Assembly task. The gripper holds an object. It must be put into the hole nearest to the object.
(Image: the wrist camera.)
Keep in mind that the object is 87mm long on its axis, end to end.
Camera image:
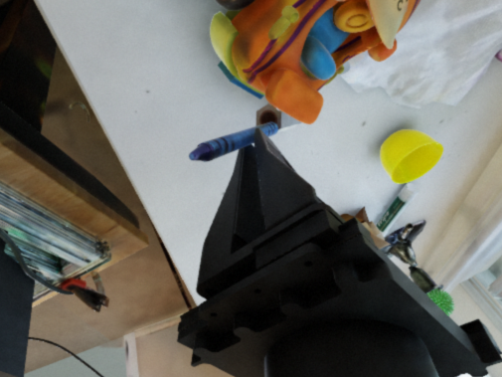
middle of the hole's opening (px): [268, 119]
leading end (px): [271, 128]
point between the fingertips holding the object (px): [257, 140]
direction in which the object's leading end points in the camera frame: [0.45, -0.20, 0.87]
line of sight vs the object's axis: 23°
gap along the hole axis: 2 mm
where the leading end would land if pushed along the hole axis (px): [273, 128]
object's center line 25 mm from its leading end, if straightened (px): [254, 133]

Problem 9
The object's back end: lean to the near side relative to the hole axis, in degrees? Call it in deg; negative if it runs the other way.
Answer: +1

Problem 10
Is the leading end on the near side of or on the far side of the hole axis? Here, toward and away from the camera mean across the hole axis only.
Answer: near side

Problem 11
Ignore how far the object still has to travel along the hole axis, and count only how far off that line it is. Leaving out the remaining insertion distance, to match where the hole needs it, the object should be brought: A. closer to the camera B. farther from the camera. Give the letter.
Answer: B

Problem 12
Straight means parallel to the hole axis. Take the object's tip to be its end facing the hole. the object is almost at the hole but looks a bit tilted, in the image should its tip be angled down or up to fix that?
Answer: its tip should be angled down.

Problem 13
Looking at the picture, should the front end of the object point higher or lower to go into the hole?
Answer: lower

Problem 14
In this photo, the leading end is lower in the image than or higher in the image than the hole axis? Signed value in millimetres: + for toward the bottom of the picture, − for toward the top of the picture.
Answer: +6

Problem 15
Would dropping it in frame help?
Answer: No
